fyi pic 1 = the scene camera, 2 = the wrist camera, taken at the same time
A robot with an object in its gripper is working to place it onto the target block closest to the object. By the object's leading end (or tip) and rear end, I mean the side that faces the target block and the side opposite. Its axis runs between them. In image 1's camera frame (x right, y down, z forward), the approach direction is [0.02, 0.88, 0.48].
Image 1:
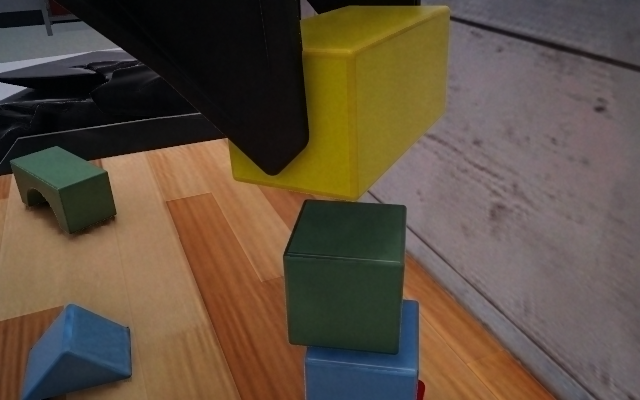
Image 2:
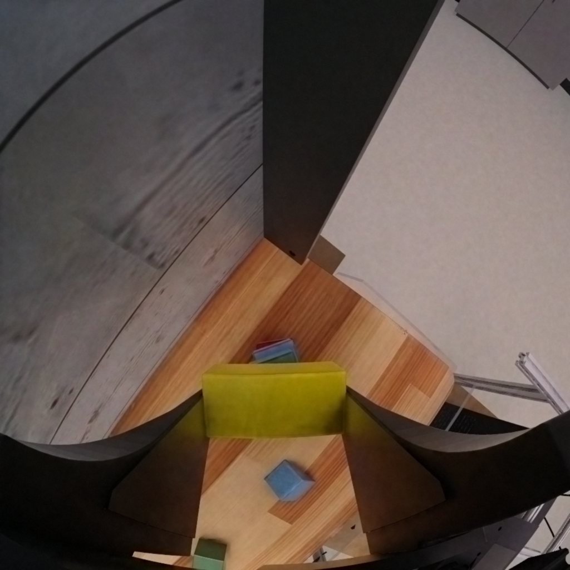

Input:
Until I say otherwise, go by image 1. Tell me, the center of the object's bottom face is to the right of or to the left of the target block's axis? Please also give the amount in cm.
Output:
0.08 cm right
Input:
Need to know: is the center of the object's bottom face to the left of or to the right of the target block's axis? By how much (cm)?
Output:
0.08 cm right
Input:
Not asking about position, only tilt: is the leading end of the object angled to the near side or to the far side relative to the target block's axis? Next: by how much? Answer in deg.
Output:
3° to the near side
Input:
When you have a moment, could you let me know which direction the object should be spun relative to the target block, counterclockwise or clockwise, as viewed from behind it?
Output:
Counterclockwise
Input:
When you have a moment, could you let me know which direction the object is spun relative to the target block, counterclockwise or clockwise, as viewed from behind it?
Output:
Clockwise
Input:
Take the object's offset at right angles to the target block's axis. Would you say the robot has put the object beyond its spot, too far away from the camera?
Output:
Yes
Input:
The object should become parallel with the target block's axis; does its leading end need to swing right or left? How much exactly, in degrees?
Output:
2° left
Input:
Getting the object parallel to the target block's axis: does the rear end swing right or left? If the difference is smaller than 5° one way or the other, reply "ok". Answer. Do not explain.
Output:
ok
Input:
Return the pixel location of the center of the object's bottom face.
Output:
(352, 144)
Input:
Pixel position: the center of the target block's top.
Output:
(348, 227)
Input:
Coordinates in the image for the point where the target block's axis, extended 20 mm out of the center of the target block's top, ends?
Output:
(349, 155)
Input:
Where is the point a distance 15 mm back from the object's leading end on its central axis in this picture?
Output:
(351, 82)
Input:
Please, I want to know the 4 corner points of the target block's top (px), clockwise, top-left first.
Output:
(303, 197), (406, 203), (404, 263), (281, 254)
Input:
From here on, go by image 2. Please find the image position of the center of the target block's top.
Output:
(278, 382)
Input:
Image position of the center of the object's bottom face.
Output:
(274, 390)
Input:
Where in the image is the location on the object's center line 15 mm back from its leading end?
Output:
(274, 398)
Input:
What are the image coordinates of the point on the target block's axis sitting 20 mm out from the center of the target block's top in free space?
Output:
(279, 389)
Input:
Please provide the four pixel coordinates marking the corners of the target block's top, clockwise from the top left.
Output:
(245, 368), (293, 351), (309, 396), (263, 413)
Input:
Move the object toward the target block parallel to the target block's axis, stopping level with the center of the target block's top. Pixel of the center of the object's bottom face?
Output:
(273, 383)
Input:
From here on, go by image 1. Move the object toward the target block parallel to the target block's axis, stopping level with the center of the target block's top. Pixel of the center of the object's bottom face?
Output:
(351, 221)
